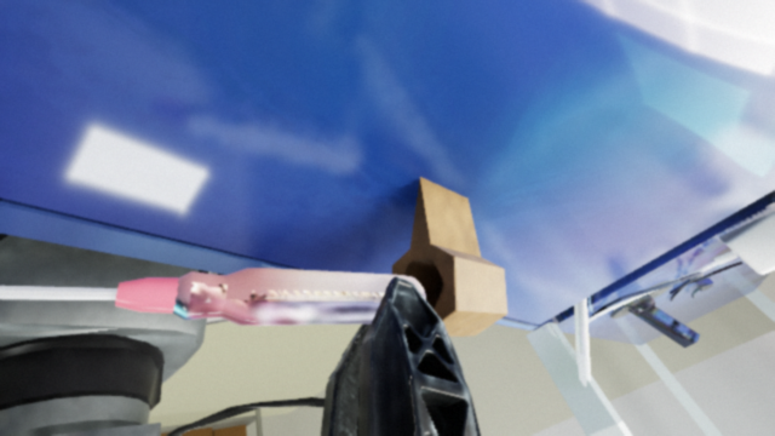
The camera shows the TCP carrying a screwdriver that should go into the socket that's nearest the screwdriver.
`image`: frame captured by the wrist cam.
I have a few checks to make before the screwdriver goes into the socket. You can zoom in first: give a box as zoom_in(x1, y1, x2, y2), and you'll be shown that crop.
zoom_in(260, 140, 510, 390)
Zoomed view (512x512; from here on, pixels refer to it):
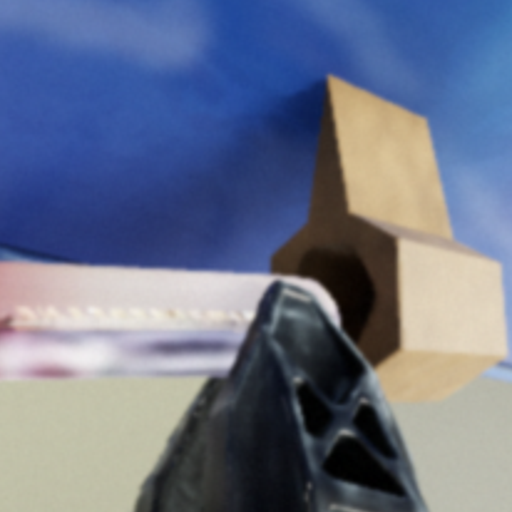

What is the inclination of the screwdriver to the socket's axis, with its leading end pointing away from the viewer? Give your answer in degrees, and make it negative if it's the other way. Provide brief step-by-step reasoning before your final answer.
If it were straight, the screwdriver would be seen about 42° from end-on
It's seen about 50° from end-on
Its rear end leans 50 - 42 = 8° away from the viewer, so its leading end points toward the viewer
So: -8

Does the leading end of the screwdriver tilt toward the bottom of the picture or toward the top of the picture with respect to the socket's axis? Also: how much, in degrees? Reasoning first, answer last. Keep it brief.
Leading end at (320, 325)
50 mm back along its center line: (52, 320)
If it were straight, that would be at (75, 303)
The difference has a component of 21.1 px toward the bottom of the picture
At about 7.39 px/mm, that's 21.1 / 7.39 = 2.9 mm
Its rear end leans asin(2.9 / 50) = 3° that way, so its leading end points toward the top of the picture
So: 3 degrees up

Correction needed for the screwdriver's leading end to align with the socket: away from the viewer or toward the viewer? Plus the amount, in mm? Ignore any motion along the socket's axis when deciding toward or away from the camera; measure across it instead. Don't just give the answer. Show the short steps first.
Leading end at (320, 325), socket at (328, 297)
Gap along the axis ≈ 1.6 mm
Pushed straight in, it lands at (326, 326)
Its miss has a component of 0.0 px toward the viewer
Scale that way ≈ 4.06 px/mm
Offset = 0.0 / 4.06 = 0.0 mm
So: 0.0 mm

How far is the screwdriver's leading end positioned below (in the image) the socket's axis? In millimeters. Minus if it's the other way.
5.3

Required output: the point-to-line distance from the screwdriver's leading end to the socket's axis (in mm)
5.3
